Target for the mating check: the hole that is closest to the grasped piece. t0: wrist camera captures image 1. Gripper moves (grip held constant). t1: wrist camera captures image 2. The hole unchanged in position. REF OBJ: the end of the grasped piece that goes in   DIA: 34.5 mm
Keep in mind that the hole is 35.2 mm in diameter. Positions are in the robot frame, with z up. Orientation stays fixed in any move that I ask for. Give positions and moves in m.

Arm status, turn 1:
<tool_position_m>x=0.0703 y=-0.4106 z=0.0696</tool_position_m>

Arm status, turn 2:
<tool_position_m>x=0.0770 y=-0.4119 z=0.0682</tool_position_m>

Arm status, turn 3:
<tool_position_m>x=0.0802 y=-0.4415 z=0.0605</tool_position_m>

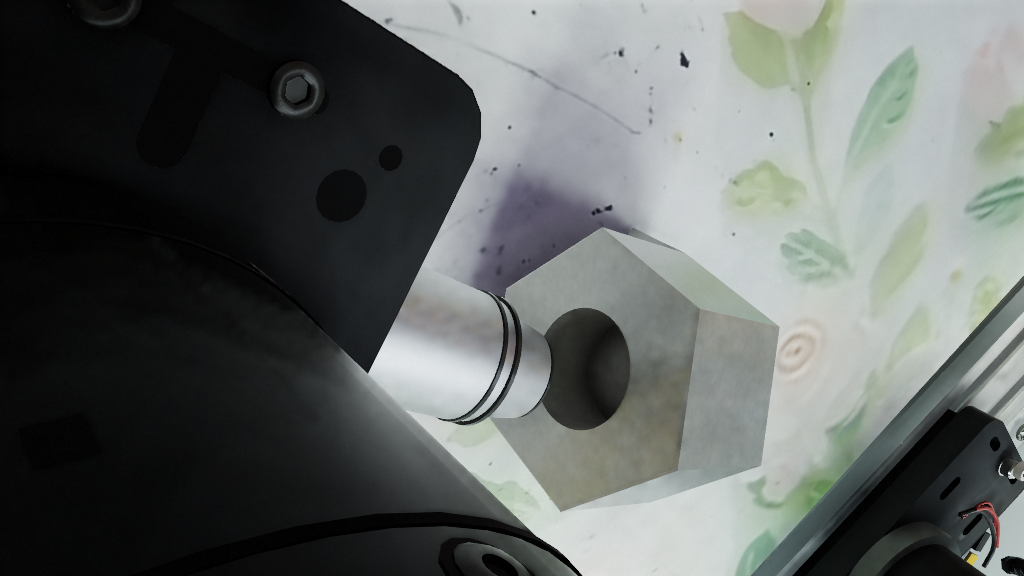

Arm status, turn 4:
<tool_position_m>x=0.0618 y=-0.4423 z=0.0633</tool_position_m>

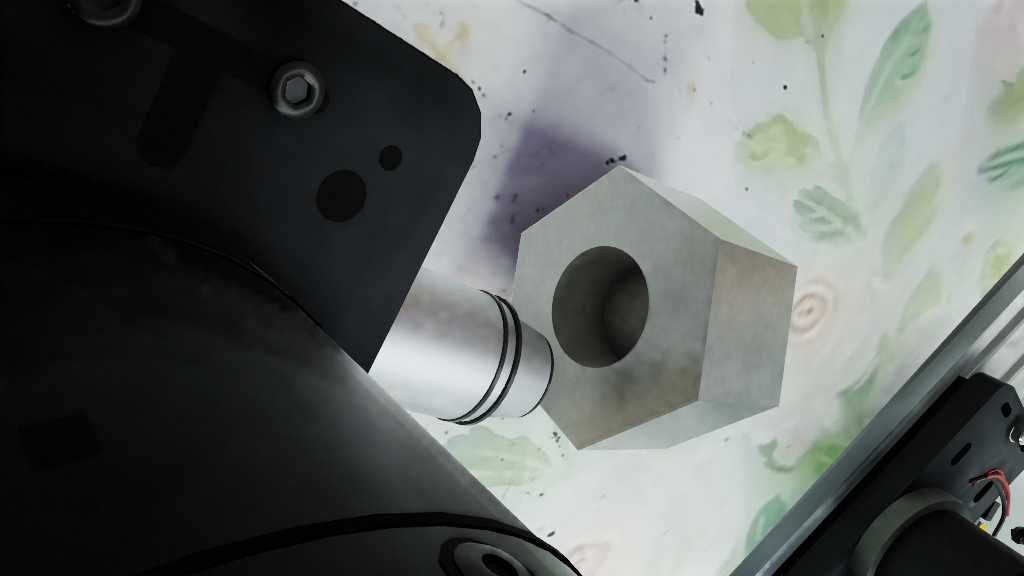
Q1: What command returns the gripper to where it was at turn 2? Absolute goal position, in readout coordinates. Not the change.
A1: x=0.0770 y=-0.4119 z=0.0682
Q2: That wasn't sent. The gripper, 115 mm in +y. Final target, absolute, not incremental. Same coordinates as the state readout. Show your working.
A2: Now at x=0.0618 y=-0.4423 z=0.0633
Move by x=0.0000 y=0.1150 z=0.0000
x: 0.0618 + 0.0000 = 0.0618
y: -0.4423 + 0.1150 = -0.3273
z: 0.0633 + 0.0000 = 0.0633
=> x=0.0618 y=-0.3273 z=0.0633
